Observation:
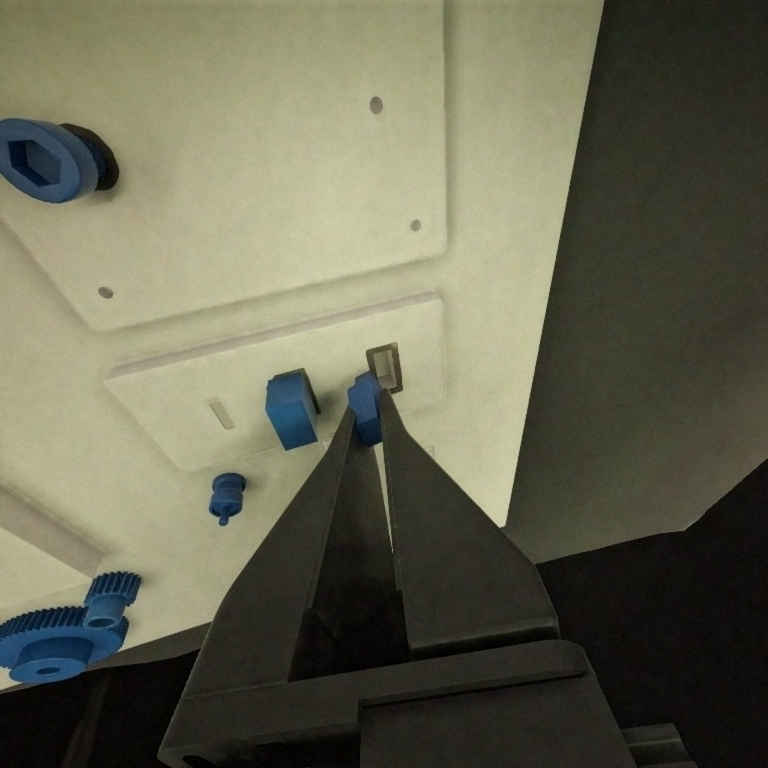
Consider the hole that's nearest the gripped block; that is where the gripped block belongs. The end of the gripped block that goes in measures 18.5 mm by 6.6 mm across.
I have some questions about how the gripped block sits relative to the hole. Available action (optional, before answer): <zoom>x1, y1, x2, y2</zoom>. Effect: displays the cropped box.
<zoom>310, 320, 470, 480</zoom>
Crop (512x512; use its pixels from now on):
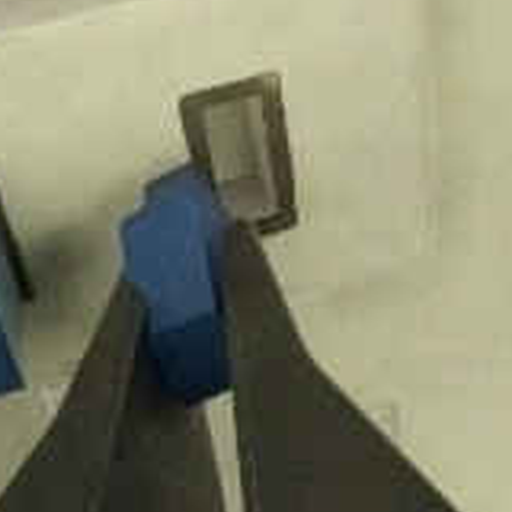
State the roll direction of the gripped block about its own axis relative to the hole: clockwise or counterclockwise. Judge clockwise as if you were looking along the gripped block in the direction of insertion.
counterclockwise
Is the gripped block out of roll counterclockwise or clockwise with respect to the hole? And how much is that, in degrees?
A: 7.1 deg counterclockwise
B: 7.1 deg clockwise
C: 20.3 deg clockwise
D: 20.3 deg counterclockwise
D
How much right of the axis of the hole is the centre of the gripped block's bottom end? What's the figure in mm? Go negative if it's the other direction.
-6.8
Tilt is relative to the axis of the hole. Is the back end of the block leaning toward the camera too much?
Yes
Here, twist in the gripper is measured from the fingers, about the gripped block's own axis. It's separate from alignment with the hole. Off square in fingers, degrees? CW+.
-11.1°
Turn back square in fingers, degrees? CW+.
+11.1°
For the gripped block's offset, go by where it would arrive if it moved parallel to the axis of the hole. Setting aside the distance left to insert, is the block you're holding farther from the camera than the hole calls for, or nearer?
Farther
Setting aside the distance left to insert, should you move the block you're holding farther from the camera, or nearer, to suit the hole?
Nearer
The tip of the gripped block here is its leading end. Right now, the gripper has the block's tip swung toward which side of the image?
Right
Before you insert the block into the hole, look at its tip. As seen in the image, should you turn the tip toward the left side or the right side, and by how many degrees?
The left side, 11.1 degrees
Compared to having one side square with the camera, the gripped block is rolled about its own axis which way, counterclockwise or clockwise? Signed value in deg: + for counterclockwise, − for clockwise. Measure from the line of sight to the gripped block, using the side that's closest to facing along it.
33.4
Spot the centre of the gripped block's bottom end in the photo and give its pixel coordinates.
(208, 230)
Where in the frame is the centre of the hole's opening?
(242, 166)
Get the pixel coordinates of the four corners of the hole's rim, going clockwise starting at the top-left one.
(200, 108), (261, 93), (280, 218), (224, 232)
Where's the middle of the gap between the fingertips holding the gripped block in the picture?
(210, 275)
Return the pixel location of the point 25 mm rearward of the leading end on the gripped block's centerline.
(200, 355)
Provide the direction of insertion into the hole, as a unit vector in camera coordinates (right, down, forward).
[-0.24, -0.59, 0.77]
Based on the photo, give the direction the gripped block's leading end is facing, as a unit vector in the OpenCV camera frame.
[0.01, -0.49, 0.87]
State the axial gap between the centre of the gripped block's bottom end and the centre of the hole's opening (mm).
5.3 mm
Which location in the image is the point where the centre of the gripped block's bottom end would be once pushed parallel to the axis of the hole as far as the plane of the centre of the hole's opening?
(199, 204)
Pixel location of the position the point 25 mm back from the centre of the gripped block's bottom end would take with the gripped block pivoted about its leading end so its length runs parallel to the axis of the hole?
(260, 376)
